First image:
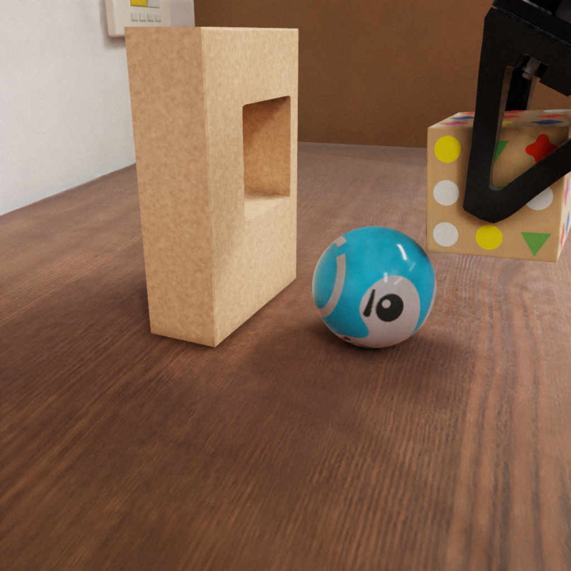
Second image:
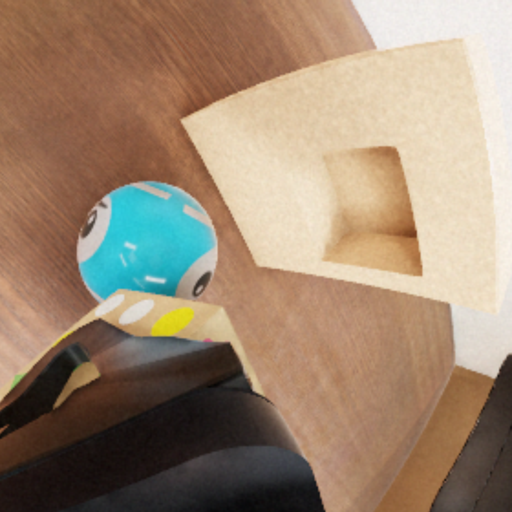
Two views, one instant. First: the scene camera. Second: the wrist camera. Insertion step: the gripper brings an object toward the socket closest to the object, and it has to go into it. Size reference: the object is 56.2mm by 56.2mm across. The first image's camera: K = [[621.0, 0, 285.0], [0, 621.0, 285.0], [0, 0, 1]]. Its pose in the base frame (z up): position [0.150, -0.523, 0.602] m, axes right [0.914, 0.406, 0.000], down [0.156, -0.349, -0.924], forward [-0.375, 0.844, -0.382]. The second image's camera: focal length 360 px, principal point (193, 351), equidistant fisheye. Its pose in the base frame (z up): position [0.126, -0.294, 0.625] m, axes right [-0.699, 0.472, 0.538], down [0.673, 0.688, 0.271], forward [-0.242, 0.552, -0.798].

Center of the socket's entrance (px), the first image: (268, 156)
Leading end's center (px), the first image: (441, 179)
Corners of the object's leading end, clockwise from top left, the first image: (424, 127), (457, 112), (455, 220), (424, 252)
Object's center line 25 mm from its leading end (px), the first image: (496, 180)
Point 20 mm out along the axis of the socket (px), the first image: (304, 159)
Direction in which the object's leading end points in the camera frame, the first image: [-0.88, -0.10, 0.47]
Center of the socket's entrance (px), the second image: (352, 213)
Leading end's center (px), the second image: (201, 363)
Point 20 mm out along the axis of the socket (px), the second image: (328, 237)
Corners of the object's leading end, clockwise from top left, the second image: (120, 286), (226, 302), (290, 446), (188, 394)
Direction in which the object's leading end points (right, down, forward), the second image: [0.68, -0.64, 0.35]
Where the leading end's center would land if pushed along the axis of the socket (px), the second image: (346, 219)
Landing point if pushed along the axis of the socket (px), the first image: (271, 163)
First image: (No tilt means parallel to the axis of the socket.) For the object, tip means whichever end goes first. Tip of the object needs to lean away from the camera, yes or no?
No
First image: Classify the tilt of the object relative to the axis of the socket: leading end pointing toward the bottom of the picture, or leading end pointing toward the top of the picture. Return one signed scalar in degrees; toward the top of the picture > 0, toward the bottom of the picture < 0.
-4
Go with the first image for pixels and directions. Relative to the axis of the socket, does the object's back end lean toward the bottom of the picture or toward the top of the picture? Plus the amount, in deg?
4° up
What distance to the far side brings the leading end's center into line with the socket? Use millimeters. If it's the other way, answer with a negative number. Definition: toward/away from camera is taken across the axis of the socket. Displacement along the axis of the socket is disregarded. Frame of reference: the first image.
-3.9
